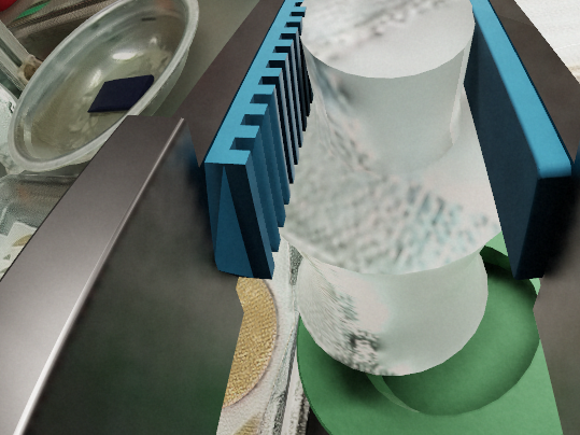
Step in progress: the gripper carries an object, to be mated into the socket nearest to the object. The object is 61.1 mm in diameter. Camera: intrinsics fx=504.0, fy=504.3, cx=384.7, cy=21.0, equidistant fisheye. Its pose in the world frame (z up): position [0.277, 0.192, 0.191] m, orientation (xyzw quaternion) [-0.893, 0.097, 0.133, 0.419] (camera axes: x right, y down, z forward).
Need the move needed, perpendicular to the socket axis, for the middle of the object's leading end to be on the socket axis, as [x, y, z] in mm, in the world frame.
[11.0, -10.2, 0.0]

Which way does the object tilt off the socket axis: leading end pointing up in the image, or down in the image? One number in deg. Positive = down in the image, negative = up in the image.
1

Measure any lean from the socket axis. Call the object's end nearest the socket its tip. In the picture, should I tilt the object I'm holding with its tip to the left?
No

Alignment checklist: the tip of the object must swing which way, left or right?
right

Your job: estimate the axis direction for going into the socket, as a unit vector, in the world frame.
[0.00, 0.00, -1.00]

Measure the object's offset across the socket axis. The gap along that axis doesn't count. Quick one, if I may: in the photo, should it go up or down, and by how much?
Down, 9.5 mm

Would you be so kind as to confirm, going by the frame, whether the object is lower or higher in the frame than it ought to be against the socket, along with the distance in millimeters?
Higher, 9.5 mm

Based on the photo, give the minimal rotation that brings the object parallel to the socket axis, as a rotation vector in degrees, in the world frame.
[0, -18, 0]

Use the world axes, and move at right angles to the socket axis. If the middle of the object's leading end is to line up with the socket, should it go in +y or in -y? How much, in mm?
-y, 10.2 mm

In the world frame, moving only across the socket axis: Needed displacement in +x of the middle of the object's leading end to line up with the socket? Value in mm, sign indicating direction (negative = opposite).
11.0

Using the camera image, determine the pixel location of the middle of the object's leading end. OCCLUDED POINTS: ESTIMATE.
[391, 284]

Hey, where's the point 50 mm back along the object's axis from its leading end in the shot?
[390, 211]

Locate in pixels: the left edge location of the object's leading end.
[296, 281]

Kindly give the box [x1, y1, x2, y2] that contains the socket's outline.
[355, 240, 541, 415]

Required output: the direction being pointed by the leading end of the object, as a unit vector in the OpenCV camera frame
[0.02, 0.77, 0.64]

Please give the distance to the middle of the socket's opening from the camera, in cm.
18.3 cm

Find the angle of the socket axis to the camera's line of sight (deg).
19°

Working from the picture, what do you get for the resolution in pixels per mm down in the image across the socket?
2.7

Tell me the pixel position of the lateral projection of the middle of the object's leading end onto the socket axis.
[428, 307]

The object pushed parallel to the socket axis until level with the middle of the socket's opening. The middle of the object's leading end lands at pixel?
[411, 303]

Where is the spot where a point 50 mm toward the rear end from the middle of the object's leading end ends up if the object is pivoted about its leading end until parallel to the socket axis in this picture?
[327, 217]

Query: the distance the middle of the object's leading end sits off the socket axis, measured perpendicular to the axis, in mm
15.0 mm
